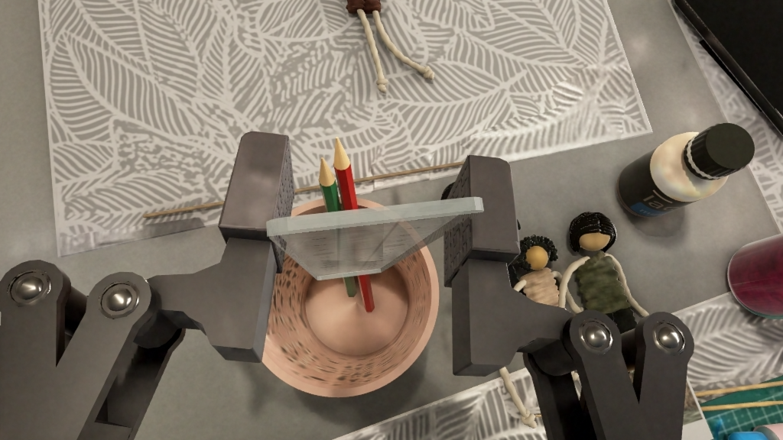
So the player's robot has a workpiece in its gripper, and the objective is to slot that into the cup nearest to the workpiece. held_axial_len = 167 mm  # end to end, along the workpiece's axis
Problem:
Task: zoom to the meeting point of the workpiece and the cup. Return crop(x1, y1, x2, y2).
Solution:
crop(150, 0, 590, 440)
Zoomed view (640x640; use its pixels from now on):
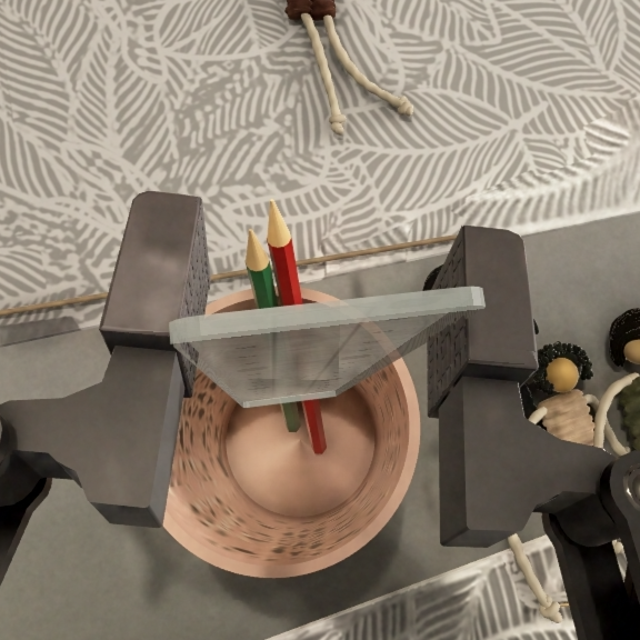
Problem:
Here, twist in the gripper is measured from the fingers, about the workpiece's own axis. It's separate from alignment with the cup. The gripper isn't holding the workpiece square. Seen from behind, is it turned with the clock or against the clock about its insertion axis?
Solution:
It's turned against the clock.
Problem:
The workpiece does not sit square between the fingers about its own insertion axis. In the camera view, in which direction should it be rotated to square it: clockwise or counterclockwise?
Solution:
Clockwise
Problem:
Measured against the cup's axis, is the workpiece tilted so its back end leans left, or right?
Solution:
Right
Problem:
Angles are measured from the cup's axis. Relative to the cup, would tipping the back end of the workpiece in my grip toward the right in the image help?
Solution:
No
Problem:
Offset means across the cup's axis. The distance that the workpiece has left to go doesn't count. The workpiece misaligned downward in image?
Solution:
No
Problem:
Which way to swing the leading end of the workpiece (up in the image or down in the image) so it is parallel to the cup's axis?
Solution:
Down
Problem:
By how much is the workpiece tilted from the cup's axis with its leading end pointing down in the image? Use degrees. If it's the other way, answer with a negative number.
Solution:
-3
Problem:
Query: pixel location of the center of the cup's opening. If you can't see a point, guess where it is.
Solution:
x=275, y=425
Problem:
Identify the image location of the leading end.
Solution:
x=289, y=399
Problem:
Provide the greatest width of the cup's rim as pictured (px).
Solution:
272 px
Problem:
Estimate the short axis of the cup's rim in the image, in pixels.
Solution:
265 px
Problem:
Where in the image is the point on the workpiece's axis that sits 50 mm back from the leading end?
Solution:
x=294, y=390
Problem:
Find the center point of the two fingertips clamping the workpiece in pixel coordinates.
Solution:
x=325, y=271
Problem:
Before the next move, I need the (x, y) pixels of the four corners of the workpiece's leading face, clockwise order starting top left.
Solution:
x=244, y=402, x=333, y=391, x=333, y=396, x=245, y=408
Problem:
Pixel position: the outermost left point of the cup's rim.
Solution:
x=142, y=425
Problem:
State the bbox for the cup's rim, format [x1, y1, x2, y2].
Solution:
[142, 298, 409, 566]
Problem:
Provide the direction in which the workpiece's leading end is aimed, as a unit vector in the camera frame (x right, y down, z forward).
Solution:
[-0.11, 0.16, 0.98]
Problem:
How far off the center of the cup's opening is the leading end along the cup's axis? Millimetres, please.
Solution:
Hard to tell when looking along the axis: probably 0 to 19 mm. A side view would help.
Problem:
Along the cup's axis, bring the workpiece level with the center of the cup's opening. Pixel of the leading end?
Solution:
x=290, y=400
